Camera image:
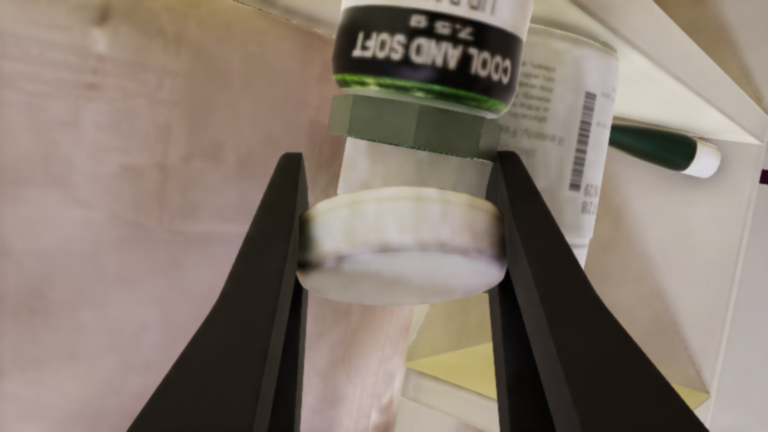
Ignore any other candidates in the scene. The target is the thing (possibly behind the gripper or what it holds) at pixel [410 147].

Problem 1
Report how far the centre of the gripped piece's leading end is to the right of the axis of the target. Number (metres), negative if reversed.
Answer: 0.0005
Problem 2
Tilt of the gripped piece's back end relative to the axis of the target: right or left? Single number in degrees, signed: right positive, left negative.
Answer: 11
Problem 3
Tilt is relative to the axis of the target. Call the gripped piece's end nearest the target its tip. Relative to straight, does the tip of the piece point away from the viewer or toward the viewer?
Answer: away
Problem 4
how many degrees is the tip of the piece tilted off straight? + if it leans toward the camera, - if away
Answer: -26°
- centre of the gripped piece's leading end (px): [399, 225]
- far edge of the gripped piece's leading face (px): [402, 257]
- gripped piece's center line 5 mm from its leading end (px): [400, 255]
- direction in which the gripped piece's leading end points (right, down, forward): [-0.02, -0.93, 0.36]
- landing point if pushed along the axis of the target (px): [414, 147]
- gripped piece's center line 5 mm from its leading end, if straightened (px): [394, 256]
